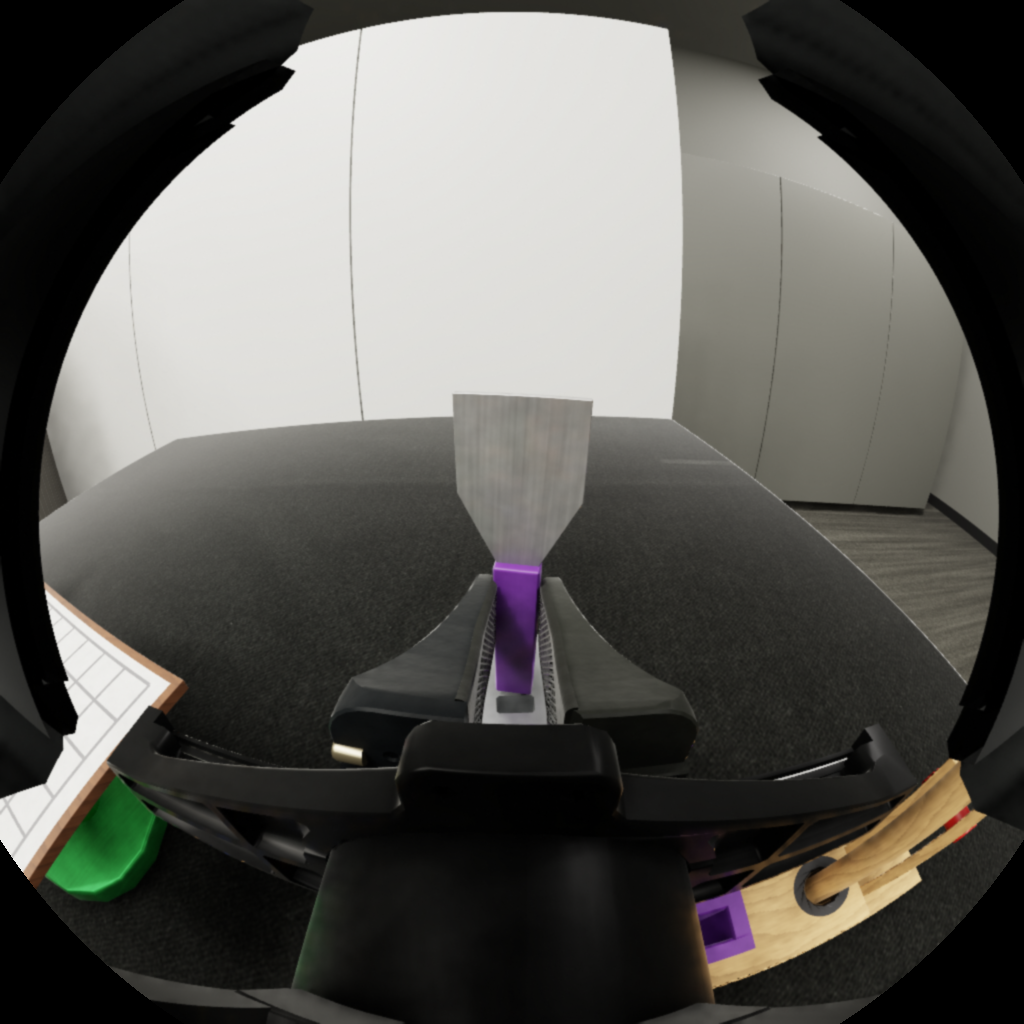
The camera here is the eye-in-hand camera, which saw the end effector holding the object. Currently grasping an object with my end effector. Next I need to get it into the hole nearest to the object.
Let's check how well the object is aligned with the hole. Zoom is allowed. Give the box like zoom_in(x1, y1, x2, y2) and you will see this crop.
zoom_in(450, 580, 610, 740)
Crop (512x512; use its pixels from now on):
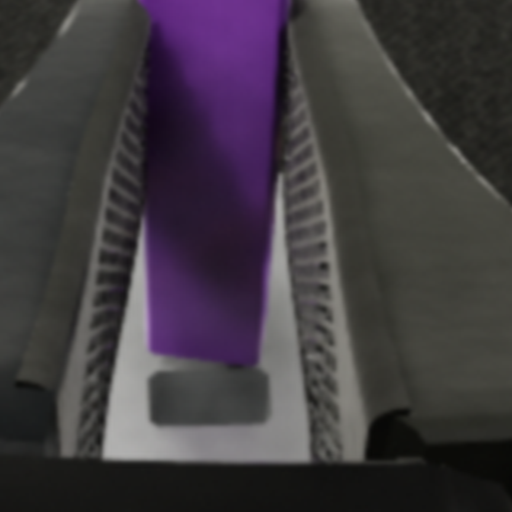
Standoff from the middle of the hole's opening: 2.1 mm
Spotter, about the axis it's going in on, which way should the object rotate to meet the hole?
Counterclockwise
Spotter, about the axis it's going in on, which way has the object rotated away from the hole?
Clockwise
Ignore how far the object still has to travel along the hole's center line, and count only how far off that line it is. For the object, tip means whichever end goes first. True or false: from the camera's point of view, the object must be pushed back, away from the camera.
False
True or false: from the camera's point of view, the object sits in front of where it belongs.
False
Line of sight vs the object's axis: 35 degrees
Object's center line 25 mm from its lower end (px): (210, 208)
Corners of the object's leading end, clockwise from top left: (156, 306), (267, 320), (259, 371), (144, 357)
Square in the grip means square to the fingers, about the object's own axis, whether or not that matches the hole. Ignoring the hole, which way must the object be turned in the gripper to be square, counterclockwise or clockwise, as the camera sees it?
It must be turned counterclockwise in the gripper.
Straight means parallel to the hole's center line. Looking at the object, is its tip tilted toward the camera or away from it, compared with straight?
away
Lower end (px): (206, 338)
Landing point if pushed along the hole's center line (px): (206, 349)
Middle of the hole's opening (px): (209, 397)
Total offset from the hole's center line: 7.7 mm
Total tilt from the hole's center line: 4 degrees
